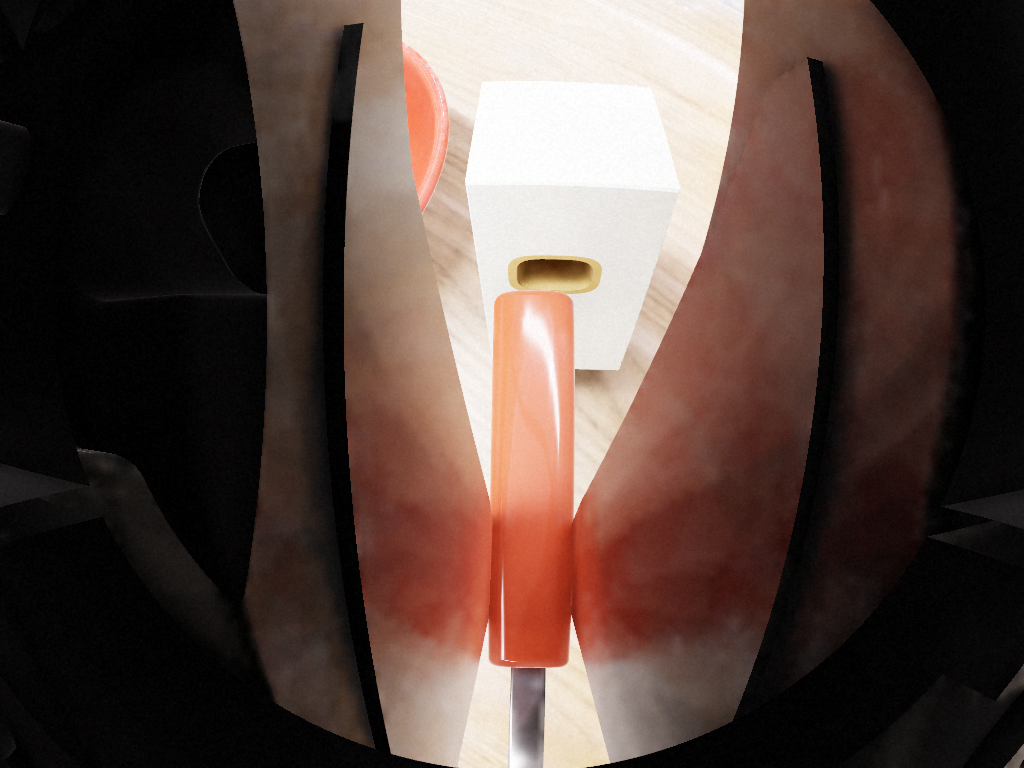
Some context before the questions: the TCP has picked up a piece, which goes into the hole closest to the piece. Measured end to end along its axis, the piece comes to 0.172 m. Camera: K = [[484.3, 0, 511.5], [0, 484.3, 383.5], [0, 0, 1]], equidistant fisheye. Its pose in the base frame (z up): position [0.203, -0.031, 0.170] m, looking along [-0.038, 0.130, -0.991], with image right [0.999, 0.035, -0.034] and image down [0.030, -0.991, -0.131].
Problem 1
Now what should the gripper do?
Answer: Swing the piece's tail end 5° away from the camera, pivoting on its leading end. Move the piece 5.4 mm right and 3.8 mm away from the camera. Then guide it straight in.
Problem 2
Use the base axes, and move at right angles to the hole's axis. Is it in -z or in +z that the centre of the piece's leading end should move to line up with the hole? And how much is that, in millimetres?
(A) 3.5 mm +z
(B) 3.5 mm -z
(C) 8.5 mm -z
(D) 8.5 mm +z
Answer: B
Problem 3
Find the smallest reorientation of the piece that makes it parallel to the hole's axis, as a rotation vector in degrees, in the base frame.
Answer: [5, 0, -1]
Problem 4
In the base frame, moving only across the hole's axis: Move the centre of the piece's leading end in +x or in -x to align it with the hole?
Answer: +x
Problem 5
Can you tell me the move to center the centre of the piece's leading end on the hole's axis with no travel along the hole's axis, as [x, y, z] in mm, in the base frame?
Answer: [5.5, -1.1, -3.5]
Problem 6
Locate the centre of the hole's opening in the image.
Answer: (554, 275)
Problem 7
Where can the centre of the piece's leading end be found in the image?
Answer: (533, 299)
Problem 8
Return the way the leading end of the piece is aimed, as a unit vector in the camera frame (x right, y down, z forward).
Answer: [0.03, -0.87, 0.49]
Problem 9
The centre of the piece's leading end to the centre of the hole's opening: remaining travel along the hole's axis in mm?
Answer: 10.9 mm
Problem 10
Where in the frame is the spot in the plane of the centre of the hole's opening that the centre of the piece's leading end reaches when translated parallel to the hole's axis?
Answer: (534, 266)
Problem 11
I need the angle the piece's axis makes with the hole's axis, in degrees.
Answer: 5°
